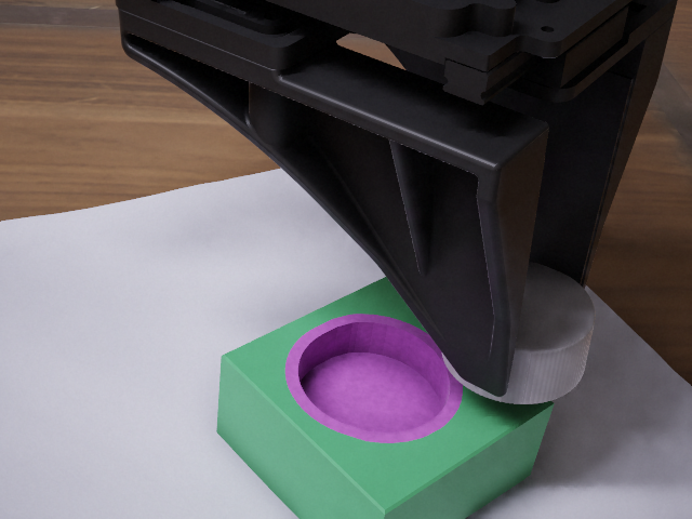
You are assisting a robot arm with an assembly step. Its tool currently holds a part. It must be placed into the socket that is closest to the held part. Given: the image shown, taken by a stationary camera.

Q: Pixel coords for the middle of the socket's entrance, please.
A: (374, 374)
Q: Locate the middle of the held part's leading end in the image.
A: (515, 355)
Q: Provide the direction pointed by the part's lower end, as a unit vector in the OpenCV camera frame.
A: [-0.03, 0.80, 0.59]
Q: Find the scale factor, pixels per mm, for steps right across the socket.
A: 3.8
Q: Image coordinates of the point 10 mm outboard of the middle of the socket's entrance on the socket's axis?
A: (379, 346)
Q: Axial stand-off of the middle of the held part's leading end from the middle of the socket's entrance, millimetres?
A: 9.2 mm
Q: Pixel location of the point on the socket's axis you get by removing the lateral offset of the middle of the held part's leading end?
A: (379, 348)
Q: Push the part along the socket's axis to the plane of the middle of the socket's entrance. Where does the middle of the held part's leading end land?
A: (508, 380)
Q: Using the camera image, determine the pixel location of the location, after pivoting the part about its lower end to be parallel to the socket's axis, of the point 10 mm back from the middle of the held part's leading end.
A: (524, 327)
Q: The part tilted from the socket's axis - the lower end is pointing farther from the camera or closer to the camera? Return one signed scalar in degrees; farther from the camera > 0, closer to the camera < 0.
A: -0.5
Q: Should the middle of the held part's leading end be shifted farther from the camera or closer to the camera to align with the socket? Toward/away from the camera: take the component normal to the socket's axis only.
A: closer
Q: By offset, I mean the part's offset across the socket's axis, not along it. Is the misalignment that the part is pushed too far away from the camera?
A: Yes
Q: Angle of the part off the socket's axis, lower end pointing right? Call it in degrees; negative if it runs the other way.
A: 5.2
